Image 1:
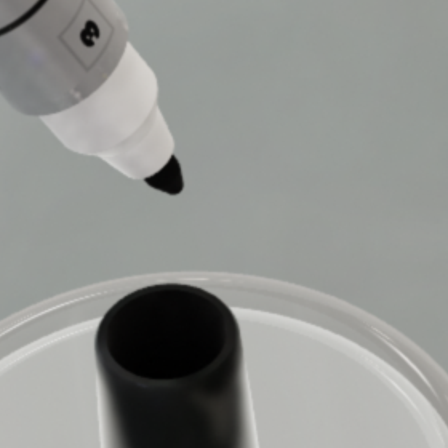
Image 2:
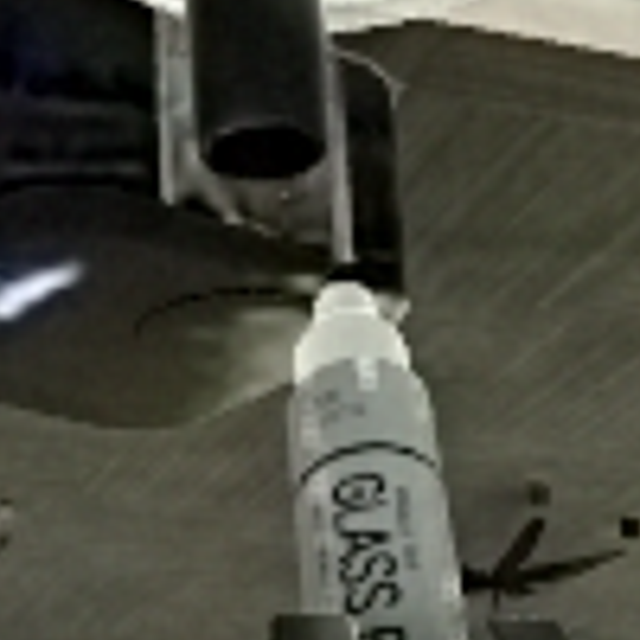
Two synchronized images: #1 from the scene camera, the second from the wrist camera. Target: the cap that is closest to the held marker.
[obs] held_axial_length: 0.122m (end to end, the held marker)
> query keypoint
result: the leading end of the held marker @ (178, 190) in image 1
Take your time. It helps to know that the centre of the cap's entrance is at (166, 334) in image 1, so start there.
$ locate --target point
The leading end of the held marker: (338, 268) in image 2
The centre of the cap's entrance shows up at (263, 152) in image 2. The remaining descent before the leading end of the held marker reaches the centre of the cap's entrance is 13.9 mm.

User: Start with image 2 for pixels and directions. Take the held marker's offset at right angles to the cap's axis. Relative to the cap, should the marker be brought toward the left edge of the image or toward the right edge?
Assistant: It should be brought toward the left edge.
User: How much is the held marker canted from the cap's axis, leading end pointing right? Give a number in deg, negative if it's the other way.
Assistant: -3
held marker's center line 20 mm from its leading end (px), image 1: (84, 80)
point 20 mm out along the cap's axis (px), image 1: (152, 209)
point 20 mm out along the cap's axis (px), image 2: (270, 306)
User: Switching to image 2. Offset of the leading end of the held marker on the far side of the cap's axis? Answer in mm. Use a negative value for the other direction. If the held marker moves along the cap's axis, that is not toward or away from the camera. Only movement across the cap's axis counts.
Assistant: 3.6
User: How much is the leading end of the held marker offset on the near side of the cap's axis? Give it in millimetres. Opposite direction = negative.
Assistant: -3.6
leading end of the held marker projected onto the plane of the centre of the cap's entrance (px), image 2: (331, 163)
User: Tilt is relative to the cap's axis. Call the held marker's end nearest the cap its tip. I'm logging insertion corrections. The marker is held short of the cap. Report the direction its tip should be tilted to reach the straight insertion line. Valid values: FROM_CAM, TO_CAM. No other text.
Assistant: TO_CAM
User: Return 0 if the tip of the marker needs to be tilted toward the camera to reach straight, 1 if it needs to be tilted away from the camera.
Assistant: 0
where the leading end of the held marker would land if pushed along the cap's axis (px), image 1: (187, 276)
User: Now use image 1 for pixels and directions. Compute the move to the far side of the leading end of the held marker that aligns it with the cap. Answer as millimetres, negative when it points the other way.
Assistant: -8.4
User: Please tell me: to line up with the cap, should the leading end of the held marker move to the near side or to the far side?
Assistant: near side
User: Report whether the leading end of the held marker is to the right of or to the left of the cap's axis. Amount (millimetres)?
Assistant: right, 3.0 mm
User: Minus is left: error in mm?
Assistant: 3.0 mm
